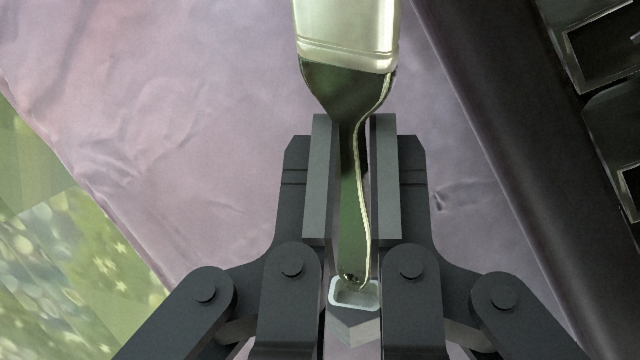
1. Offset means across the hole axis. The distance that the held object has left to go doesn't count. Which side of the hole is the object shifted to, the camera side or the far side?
The far side, 2.0 mm.

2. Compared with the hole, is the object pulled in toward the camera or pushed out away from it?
Pushed out

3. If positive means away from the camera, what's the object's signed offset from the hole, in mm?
+2.0 mm

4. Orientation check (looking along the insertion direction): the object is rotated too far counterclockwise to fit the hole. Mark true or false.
False

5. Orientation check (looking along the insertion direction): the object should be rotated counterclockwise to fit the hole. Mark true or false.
True

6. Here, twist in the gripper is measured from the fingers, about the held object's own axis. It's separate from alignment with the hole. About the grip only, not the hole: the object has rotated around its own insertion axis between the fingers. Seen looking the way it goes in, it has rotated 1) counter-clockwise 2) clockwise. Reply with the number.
2

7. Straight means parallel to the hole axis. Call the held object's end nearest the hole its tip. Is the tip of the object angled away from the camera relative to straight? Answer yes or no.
no

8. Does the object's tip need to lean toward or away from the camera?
It needs to lean away from the camera.

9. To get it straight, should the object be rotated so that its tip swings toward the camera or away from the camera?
Away from the camera
